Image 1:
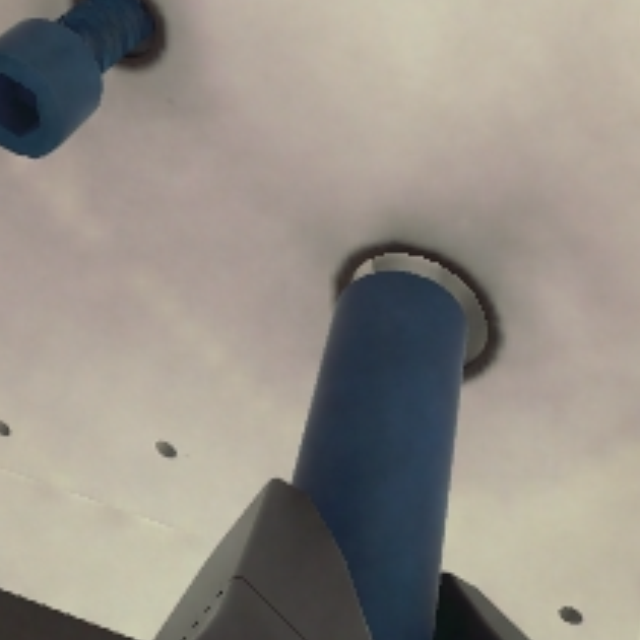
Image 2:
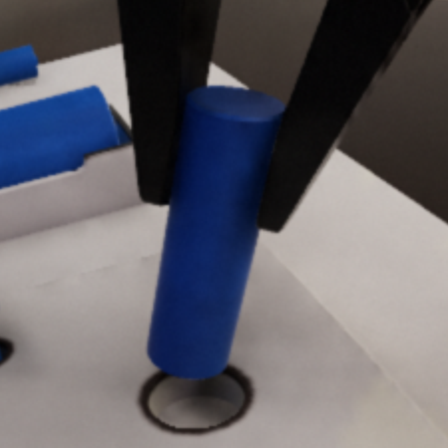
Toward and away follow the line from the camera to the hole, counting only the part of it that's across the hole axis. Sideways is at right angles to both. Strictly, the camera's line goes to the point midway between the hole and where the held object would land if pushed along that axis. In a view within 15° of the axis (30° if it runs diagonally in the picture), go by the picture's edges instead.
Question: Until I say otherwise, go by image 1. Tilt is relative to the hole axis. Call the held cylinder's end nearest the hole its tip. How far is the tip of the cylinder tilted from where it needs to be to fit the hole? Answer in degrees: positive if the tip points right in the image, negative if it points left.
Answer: -14.4°

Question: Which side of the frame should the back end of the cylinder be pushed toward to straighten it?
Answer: Left

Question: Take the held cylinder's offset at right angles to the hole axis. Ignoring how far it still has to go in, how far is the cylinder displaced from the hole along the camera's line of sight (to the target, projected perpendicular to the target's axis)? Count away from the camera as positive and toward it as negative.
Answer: -4.4 mm

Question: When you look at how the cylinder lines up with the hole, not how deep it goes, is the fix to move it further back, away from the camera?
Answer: Yes

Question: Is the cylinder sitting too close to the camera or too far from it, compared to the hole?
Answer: Too close
